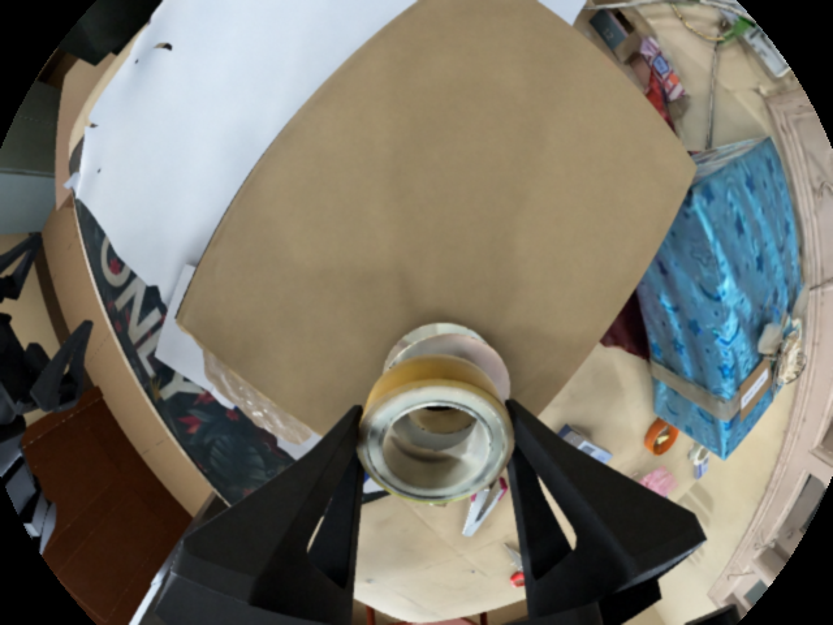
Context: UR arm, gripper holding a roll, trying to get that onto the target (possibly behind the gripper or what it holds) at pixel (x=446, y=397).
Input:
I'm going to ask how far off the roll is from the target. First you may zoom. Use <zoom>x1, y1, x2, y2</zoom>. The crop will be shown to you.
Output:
<zoom>320, 250, 590, 520</zoom>
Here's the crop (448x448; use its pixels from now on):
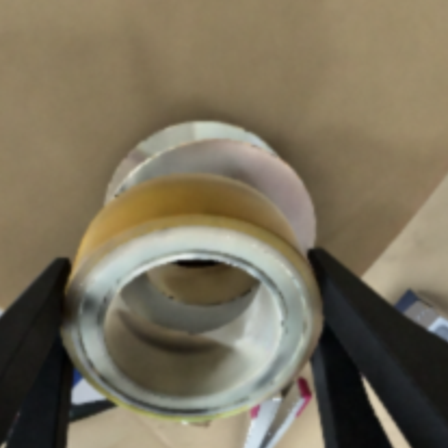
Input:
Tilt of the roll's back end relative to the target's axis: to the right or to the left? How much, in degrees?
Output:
Left, 3 degrees
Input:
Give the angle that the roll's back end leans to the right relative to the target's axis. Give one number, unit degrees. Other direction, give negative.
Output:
-3
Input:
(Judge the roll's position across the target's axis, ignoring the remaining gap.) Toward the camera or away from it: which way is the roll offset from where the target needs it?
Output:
Away
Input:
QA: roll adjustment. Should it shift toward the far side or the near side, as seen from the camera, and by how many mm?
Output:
Near side, 2.6 mm
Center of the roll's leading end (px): [189, 276]
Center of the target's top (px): [210, 245]
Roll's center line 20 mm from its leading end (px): [192, 327]
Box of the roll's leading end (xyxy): [78, 171, 299, 360]
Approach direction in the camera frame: [-0.04, -0.20, 0.98]
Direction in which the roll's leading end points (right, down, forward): [0.02, -0.20, 0.98]
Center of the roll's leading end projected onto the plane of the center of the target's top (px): [186, 261]
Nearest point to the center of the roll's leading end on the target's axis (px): [215, 260]
